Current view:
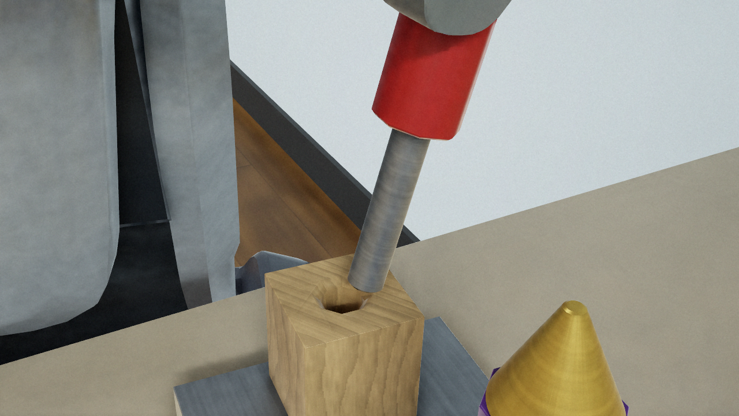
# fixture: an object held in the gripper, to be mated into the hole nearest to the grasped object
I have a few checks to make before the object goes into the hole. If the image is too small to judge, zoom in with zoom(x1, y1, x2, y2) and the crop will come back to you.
zoom(210, 116, 510, 416)
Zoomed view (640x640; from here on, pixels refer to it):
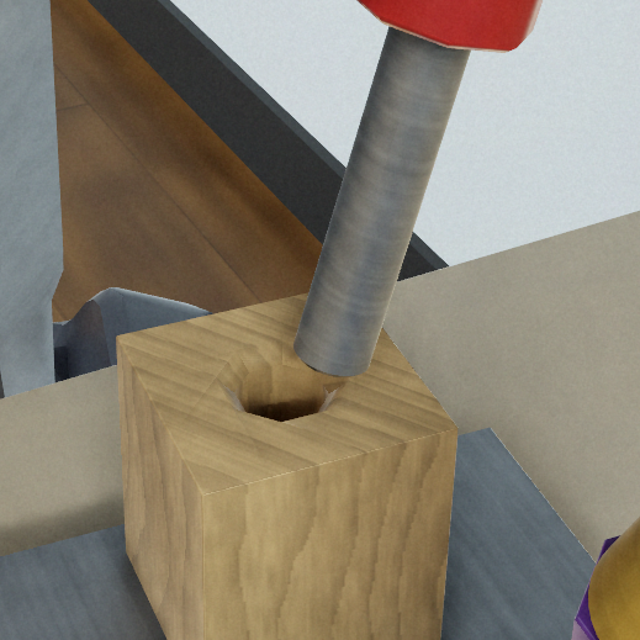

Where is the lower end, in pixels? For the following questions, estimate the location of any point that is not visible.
(330, 358)

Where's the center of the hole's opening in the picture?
(282, 379)

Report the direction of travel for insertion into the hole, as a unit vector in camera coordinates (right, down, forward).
[-0.03, 0.85, 0.53]

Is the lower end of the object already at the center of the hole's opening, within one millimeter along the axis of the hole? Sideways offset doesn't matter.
No

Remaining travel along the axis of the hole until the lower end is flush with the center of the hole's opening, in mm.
8.3 mm

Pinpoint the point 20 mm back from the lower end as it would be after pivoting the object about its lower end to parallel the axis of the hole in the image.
(335, 201)

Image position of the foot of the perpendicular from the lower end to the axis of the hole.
(282, 320)

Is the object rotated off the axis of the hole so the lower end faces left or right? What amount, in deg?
13.7° left

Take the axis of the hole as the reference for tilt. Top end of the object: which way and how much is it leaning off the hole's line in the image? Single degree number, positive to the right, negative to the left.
13.7°

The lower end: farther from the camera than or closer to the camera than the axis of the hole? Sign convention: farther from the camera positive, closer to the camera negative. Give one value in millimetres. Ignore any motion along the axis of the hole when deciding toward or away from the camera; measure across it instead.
-6.9

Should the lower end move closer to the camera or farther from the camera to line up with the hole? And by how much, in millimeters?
6.9 mm farther

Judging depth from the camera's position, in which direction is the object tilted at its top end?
Away from the camera's position

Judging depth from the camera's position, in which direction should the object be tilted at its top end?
Toward the camera's position

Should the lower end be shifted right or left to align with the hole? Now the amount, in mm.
5.2 mm left

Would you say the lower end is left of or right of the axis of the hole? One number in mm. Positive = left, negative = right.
-5.2

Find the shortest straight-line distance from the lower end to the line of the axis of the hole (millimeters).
8.7
